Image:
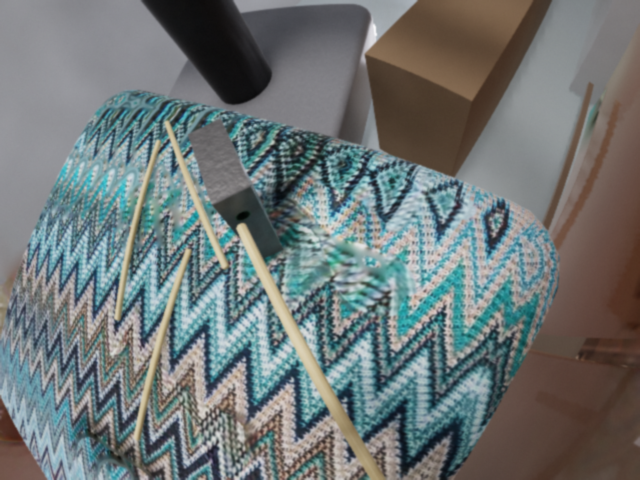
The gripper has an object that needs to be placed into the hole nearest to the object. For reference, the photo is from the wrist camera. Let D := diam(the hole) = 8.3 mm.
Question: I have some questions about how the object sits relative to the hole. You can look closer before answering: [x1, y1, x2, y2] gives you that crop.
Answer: [200, 180, 300, 280]
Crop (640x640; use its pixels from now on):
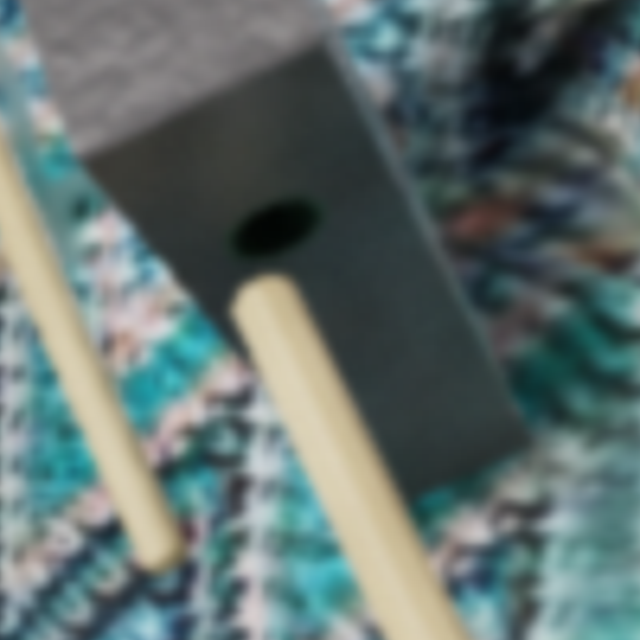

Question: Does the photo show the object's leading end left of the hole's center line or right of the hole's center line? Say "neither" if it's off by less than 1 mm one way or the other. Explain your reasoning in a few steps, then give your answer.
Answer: Leading end at (259, 289), hole at (276, 229)
Gap along the axis ≈ 6.1 mm
Pushed straight in, it lands at (236, 233)
Its miss has a component of 38.4 px left
Scale that way ≈ 11.23 px/mm
Offset = 38.4 / 11.23 = 3.4 mm
So: left

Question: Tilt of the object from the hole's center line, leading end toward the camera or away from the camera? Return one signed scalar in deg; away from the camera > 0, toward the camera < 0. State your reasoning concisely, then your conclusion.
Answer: Leading end at (259, 289)
30 mm back along its center line: (402, 587)
If it were straight, that would be at (388, 590)
The difference has a component of 3.2 px away from the camera
At about 4.01 px/mm, that's 3.2 / 4.01 = 0.8 mm
Its tail end leans asin(0.8 / 30) = 2° that way, so its leading end points toward the camera
So: -2
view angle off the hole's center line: 61°
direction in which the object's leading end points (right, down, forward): [-0.47, -0.83, 0.30]
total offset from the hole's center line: 4.0 mm
